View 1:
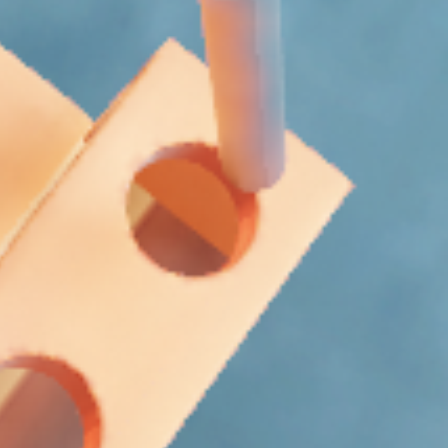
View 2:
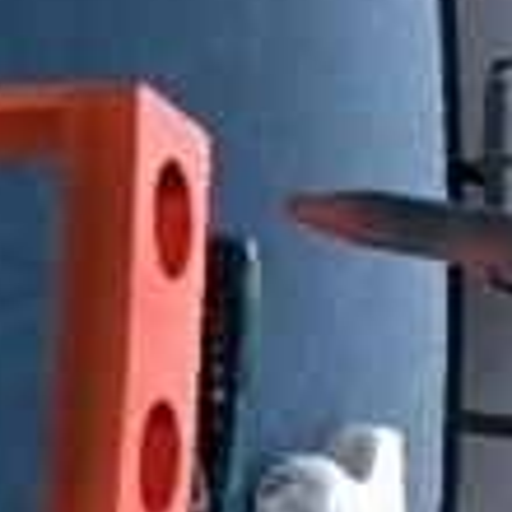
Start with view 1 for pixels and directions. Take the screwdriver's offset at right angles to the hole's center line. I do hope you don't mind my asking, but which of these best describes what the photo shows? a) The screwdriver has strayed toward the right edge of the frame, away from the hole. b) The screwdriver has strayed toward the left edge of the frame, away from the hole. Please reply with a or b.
a
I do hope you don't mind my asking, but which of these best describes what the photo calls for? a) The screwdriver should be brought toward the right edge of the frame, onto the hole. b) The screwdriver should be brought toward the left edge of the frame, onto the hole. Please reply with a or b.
b
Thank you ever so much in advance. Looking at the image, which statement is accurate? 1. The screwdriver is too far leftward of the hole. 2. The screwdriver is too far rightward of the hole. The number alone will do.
2
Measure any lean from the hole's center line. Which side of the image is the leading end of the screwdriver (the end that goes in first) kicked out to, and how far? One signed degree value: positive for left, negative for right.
-15°
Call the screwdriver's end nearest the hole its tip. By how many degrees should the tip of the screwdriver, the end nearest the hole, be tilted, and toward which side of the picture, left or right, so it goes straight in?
15° to the left
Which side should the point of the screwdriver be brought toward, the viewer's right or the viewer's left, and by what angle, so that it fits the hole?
The viewer's left, 15°
